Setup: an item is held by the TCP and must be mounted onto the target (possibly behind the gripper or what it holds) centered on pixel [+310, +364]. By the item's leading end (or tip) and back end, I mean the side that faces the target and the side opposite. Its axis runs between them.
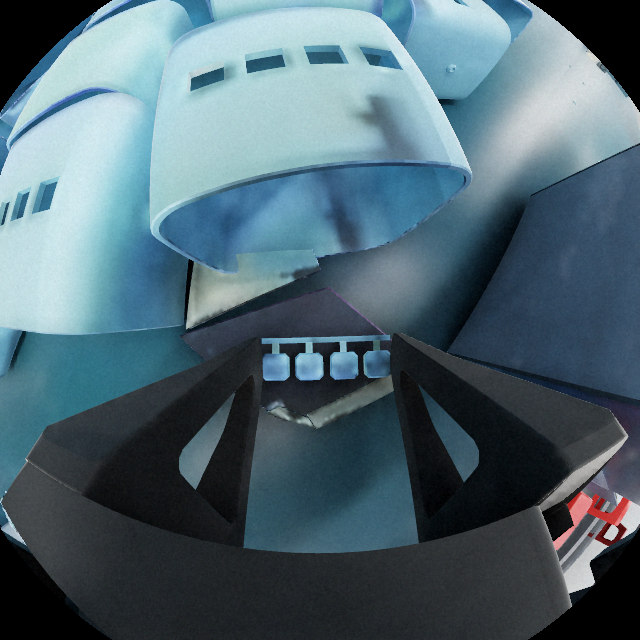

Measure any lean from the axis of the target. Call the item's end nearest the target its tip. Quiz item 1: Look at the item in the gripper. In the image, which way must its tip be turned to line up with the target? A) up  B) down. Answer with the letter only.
A

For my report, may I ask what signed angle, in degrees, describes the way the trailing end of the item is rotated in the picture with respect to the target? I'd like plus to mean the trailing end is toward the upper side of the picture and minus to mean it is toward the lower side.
+9°

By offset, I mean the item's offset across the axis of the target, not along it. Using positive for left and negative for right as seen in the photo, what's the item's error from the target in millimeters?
-5.9 mm

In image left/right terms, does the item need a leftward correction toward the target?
Yes

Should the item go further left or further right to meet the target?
left

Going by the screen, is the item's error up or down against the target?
The error is up on the screen.

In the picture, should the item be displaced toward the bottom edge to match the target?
Yes

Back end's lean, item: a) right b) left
b

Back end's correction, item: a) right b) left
a
